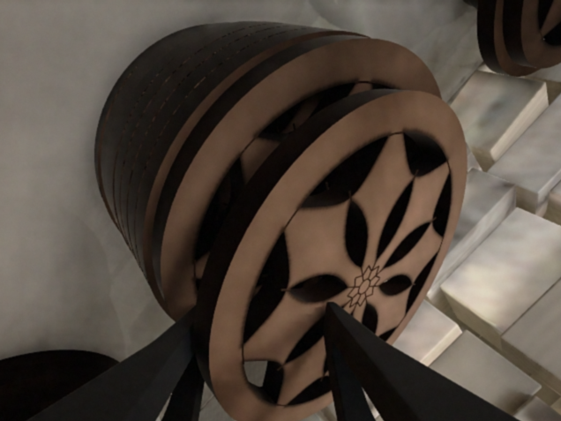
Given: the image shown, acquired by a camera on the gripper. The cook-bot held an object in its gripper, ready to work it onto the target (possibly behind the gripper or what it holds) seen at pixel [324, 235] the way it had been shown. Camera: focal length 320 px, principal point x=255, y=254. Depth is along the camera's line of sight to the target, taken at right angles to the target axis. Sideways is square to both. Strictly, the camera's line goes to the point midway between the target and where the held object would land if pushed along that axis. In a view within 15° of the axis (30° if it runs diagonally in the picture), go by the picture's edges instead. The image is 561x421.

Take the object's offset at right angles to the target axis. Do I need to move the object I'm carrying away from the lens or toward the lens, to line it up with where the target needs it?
I need to move it toward the lens.
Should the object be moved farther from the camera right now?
No
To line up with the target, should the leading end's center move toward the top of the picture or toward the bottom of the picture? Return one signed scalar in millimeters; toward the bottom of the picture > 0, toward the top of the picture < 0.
-7.0
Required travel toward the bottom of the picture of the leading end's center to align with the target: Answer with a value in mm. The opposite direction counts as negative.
-7.0
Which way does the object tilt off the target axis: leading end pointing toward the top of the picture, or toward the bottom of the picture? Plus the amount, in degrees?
9 deg down
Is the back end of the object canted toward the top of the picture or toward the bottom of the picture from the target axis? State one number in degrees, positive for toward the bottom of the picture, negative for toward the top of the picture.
-9
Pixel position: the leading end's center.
x=344, y=275
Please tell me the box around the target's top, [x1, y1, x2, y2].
[159, 39, 444, 353]
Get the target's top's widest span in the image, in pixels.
362
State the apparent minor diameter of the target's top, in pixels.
221
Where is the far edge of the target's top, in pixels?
x=376, y=281
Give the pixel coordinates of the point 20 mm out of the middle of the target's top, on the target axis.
x=358, y=262
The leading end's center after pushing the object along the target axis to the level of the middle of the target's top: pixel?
x=322, y=255
